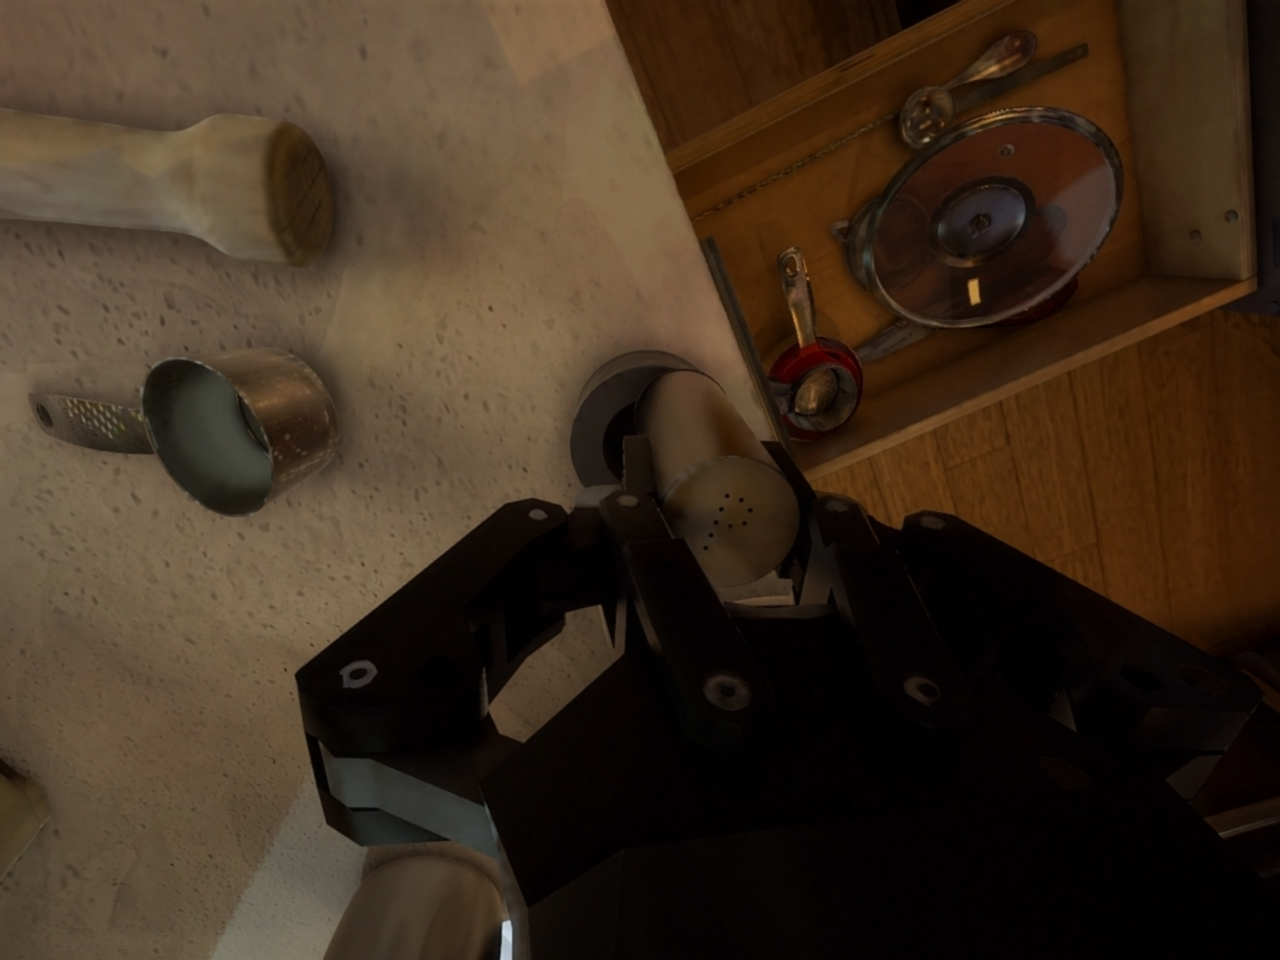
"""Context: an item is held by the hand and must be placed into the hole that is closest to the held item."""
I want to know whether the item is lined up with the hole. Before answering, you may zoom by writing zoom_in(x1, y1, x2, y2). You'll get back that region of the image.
zoom_in(510, 240, 870, 600)
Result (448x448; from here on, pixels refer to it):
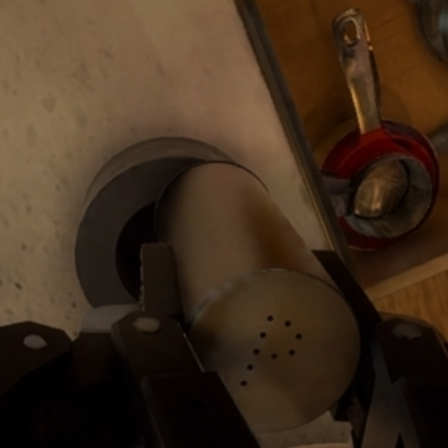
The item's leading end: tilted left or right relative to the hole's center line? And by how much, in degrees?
1° left
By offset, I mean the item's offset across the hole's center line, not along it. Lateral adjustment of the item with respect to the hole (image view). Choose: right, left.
Left
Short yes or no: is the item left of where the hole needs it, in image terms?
No
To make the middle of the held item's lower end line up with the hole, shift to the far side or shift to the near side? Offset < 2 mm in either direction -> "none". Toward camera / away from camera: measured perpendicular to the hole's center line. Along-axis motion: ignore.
Far side
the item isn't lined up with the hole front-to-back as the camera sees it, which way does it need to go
back, away from the camera
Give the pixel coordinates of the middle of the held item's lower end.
(214,219)
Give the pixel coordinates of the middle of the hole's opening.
(176,257)
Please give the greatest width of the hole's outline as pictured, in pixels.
123
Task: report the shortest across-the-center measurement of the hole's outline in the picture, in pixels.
115
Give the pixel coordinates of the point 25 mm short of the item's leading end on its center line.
(226,250)
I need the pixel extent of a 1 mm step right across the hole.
3.6
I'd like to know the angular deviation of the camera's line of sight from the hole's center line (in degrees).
20
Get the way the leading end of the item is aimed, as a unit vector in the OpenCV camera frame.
[-0.06, -0.39, 0.92]
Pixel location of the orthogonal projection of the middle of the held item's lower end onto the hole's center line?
(177,260)
